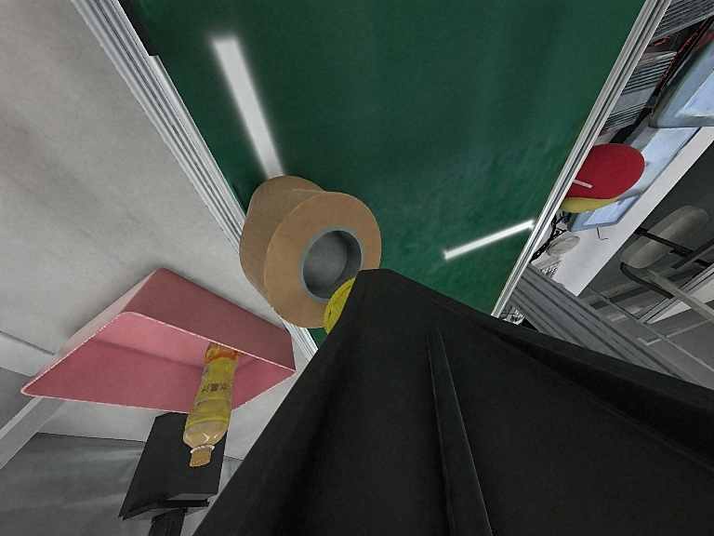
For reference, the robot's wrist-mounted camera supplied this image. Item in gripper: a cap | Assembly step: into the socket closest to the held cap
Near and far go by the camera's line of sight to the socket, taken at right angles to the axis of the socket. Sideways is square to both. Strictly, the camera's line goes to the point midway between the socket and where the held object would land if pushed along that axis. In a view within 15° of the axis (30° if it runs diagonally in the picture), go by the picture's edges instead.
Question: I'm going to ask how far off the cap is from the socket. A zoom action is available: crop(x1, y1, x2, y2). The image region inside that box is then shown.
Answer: crop(200, 160, 410, 370)
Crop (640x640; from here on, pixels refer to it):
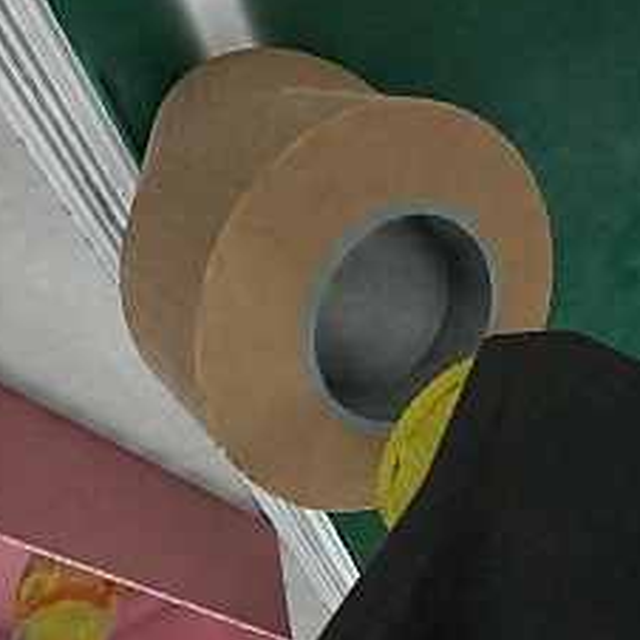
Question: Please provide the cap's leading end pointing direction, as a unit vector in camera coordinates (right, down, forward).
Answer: [-0.56, -0.37, 0.74]
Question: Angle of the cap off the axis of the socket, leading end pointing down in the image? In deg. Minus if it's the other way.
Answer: -7
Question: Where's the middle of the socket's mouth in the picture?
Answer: [412, 321]
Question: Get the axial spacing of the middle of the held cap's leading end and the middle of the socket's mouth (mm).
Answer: 20.8 mm
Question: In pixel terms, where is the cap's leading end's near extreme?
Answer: [401, 413]
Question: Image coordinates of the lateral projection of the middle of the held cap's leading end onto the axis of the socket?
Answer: [503, 366]
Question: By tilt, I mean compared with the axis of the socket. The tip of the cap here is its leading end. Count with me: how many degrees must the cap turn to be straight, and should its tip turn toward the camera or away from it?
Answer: 4 degrees, toward the camera.
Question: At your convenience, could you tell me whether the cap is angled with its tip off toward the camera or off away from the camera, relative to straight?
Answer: Away
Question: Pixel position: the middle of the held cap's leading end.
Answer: [479, 452]
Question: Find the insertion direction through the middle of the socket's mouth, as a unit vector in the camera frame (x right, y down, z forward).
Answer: [-0.66, -0.30, 0.69]
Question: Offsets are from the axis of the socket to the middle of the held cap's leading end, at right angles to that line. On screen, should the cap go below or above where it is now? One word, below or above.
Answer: above
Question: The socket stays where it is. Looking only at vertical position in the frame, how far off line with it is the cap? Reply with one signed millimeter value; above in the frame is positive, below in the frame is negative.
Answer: -11.8 mm
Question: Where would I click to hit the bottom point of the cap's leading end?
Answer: [415, 547]
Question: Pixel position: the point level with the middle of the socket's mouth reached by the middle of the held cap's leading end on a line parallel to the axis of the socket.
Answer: [394, 396]
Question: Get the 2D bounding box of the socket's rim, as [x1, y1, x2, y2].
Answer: [315, 214, 491, 420]
